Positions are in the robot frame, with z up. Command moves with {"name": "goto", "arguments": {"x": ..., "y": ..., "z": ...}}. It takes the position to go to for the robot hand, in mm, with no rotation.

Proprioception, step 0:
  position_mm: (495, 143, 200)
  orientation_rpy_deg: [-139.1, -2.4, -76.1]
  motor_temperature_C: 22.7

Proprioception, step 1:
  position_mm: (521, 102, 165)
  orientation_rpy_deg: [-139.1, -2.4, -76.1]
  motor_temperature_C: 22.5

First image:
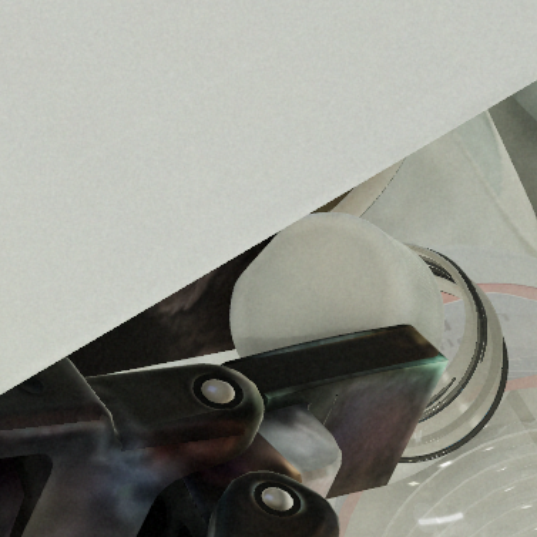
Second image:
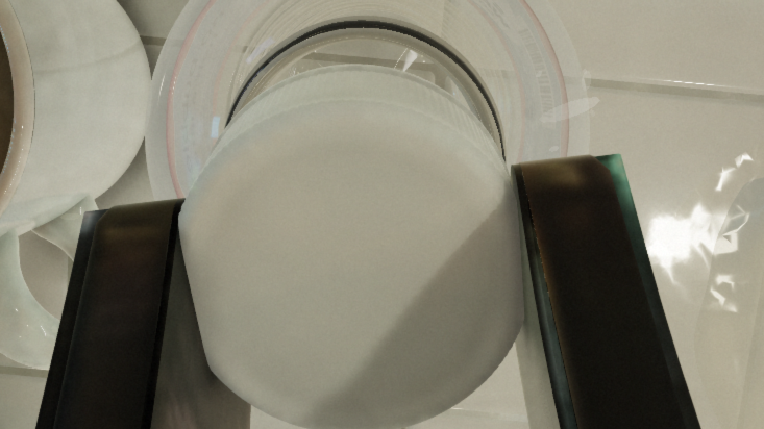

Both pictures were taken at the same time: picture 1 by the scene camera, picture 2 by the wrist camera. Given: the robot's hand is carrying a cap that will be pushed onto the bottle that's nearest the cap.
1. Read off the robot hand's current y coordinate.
102

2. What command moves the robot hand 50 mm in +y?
{"name": "goto", "arguments": {"x": 521, "y": 152, "z": 165}}

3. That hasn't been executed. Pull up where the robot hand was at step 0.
(495, 143, 200)
